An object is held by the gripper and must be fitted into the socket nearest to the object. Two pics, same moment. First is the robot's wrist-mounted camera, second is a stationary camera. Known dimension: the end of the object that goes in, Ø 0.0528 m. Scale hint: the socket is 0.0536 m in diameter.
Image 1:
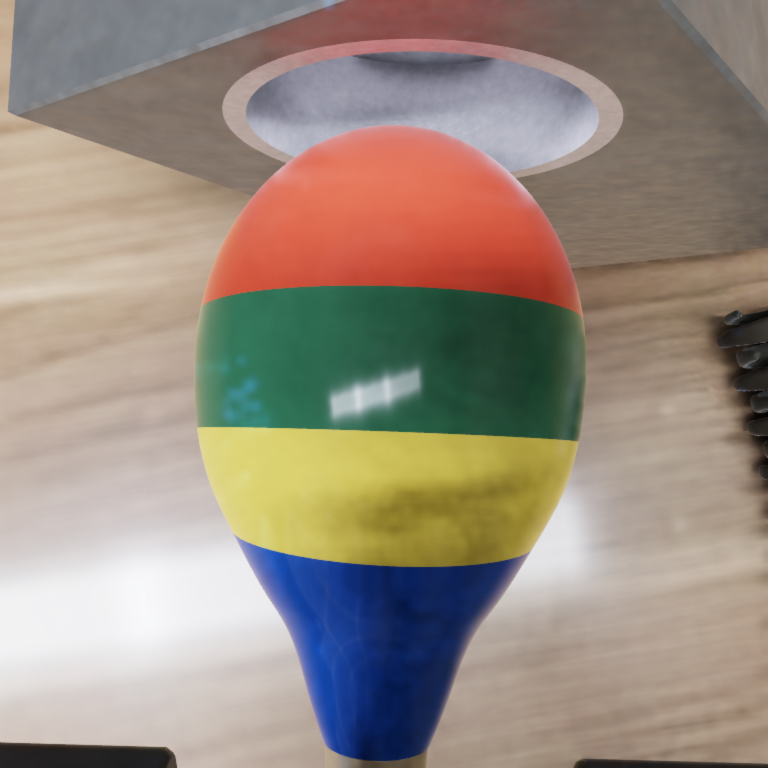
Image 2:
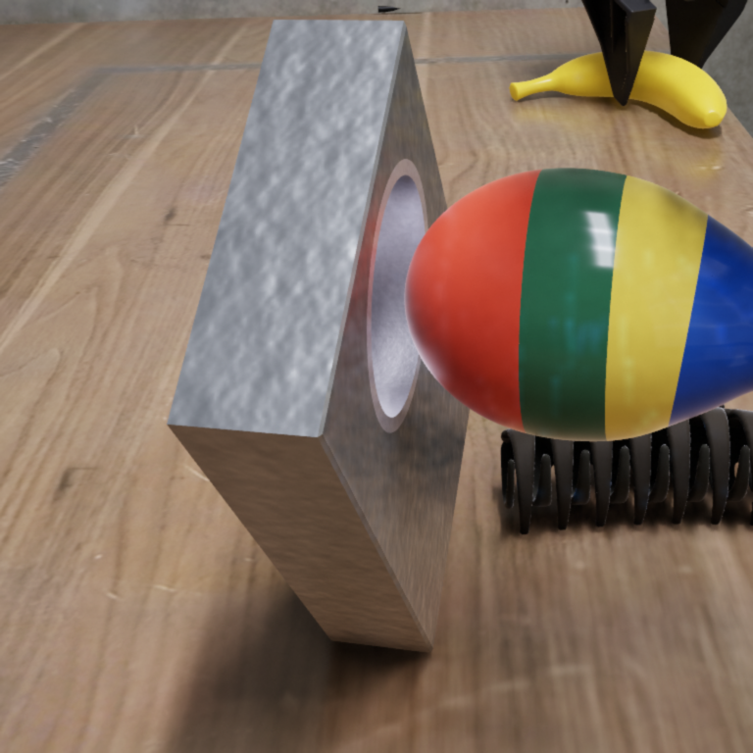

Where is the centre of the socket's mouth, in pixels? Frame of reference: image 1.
[420, 127]
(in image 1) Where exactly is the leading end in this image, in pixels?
[399, 131]
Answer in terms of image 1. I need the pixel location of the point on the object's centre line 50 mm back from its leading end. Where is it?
[386, 465]
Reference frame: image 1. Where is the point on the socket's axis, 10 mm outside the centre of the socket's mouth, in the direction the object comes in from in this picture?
[419, 190]
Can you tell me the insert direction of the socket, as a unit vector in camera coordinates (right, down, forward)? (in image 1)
[0.03, -1.00, 0.08]
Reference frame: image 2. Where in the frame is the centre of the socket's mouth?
[401, 297]
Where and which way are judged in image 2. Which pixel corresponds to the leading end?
[407, 286]
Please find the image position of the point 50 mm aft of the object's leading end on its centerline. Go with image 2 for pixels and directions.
[639, 313]
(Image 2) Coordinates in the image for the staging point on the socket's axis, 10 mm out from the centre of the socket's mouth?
[445, 299]
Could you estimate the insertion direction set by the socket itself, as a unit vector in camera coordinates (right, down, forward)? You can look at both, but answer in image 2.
[-0.97, -0.07, 0.23]
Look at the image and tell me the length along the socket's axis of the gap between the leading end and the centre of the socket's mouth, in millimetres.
2.3 mm
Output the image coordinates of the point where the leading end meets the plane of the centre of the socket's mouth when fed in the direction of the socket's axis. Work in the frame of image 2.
[396, 285]
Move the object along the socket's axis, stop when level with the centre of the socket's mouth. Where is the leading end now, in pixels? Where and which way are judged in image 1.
[399, 116]
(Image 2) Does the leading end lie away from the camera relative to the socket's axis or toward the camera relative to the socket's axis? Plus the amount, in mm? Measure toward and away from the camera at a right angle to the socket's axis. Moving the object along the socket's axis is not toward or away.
toward, 4.7 mm
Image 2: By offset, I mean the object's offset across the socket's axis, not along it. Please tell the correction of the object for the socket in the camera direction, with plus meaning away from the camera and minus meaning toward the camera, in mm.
+4.7 mm
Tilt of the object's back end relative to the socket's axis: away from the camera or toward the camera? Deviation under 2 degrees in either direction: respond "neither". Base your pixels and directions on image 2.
neither
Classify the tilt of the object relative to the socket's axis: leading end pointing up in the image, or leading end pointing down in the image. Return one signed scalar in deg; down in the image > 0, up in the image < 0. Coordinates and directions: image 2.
-3.3
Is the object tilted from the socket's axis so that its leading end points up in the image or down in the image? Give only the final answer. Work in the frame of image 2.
up
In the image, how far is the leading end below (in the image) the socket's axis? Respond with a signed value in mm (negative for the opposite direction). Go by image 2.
-2.5
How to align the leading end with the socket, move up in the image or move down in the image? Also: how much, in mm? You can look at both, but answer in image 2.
down, 2.5 mm
